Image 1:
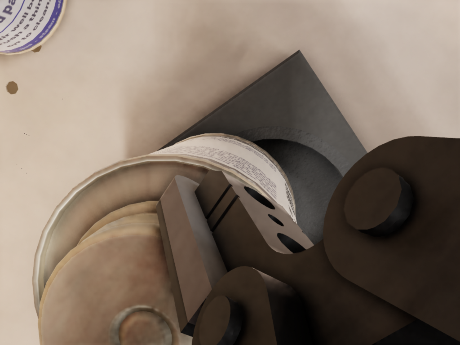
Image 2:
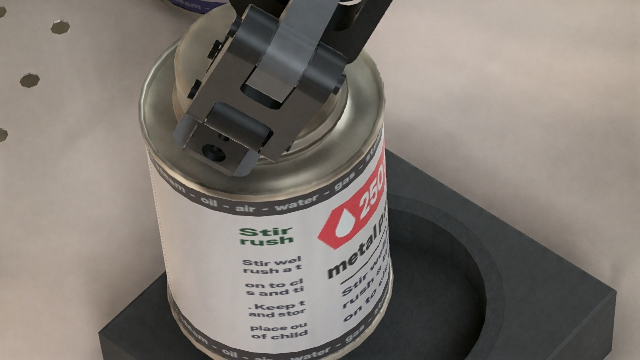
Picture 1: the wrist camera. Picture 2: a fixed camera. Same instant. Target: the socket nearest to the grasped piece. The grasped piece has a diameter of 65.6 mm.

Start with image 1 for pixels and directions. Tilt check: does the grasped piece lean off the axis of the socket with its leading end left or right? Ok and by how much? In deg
0.4° right

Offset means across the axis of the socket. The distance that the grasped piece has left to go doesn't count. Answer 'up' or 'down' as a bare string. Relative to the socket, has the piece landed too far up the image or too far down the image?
up

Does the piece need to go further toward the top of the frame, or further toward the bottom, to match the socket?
Further toward the bottom
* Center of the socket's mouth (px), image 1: (272,220)
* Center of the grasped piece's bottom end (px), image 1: (216,211)
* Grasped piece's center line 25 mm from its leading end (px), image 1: (206,228)
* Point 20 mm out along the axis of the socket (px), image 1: (272,233)
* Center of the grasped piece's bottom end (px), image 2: (280,281)
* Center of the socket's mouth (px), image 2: (364,301)
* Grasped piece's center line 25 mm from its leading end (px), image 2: (274,228)
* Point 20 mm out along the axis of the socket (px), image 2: (362,259)
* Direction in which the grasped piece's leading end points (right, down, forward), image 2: [0.05, 0.64, 0.77]
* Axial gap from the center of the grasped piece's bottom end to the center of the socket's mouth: 11 mm
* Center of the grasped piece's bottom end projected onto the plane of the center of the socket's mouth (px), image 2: (282,304)
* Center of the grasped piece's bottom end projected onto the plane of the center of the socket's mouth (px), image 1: (219,205)

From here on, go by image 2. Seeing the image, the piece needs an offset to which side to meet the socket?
The right

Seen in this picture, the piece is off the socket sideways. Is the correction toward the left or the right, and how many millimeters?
Toward the right, 24 mm
